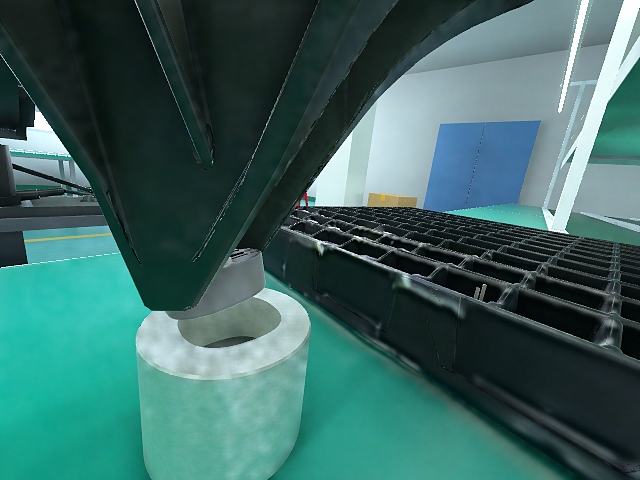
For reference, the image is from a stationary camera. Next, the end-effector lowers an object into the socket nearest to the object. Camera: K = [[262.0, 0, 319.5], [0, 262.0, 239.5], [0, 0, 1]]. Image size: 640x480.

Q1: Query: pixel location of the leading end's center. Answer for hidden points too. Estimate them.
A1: (218, 297)

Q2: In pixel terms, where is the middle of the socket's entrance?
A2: (232, 317)

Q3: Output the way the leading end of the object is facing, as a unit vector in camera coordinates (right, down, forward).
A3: [0.17, 0.97, 0.19]

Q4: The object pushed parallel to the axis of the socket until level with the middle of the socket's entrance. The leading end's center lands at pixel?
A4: (218, 320)

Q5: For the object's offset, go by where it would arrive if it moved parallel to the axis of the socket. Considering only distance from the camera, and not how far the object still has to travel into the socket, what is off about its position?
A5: It is too close to the camera

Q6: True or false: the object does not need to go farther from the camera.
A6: False

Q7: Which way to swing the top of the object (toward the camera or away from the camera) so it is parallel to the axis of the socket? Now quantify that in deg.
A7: toward, 8°

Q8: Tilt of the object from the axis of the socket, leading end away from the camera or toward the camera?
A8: toward

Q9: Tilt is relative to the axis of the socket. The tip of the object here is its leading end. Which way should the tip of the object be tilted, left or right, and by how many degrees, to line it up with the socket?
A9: Left, 14 degrees

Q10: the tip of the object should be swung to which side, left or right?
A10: left

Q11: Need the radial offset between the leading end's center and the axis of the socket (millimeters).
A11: 4.0 mm
